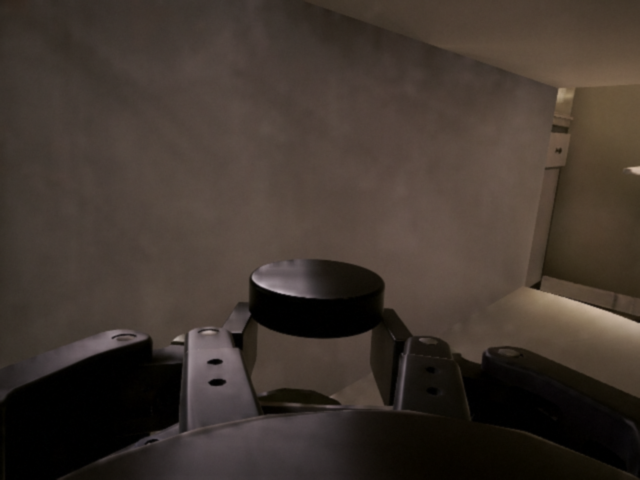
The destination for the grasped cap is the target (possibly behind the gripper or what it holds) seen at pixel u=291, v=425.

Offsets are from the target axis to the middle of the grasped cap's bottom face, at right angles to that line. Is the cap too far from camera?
Yes
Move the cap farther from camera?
No
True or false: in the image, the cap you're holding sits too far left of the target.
False
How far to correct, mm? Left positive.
6 mm
